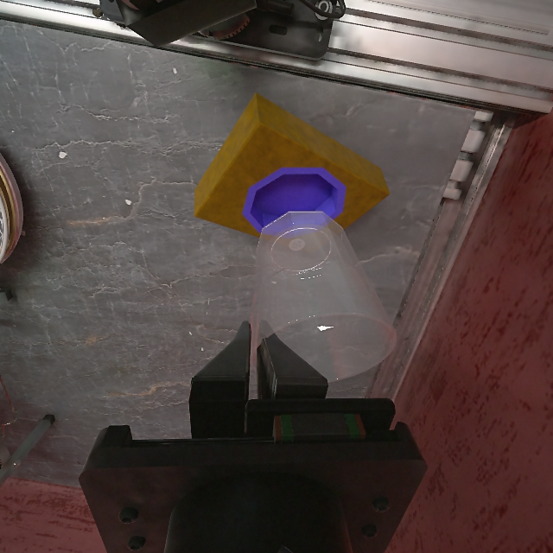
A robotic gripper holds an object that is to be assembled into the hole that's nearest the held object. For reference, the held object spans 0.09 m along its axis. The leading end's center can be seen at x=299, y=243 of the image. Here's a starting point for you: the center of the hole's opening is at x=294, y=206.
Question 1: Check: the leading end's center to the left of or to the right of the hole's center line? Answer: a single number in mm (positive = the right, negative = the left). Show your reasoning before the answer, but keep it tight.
Leading end at x=299, y=243, hole at x=294, y=206
Gap along the axis ≈ 39.4 mm
Pushed straight in, it lands at x=293, y=203
Its miss has a component of 1.1 px to the left
Scale that way ≈ 1.25 px/mm
Offset = 1.1 / 1.25 = 0.9 mm
So: -0.9
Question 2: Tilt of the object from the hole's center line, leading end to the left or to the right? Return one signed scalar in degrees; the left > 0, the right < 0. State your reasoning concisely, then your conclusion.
Leading end at x=299, y=243
50 mm back along its center line: x=310, y=297
If it were straight, that would be at x=310, y=305
The difference has a component of 1.9 px to the right
At about 1.54 px/mm, that's 1.9 / 1.54 = 1.2 mm
Its rear end leans asin(1.2 / 50) = 1° that way, so its leading end points to the left
So: +1
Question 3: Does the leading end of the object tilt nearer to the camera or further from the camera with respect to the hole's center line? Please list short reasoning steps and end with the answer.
If it were straight, the object would be seen about 56° from end-on
It's seen about 45° from end-on
Its rear end leans 56 - 45 = 11° nearer to the camera, so its leading end points further from the camera
So: further
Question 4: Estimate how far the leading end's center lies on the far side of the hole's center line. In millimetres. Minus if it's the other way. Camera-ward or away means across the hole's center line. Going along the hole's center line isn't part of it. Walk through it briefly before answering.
Leading end at x=299, y=243, hole at x=294, y=206
Gap along the axis ≈ 39.4 mm
Pushed straight in, it lands at x=293, y=203
Its miss has a component of 3.6 px nearer to the camera
Scale that way ≈ 0.83 px/mm
Offset = 3.6 / 0.83 = 4.3 mm
So: -4.3
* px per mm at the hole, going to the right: 1.2
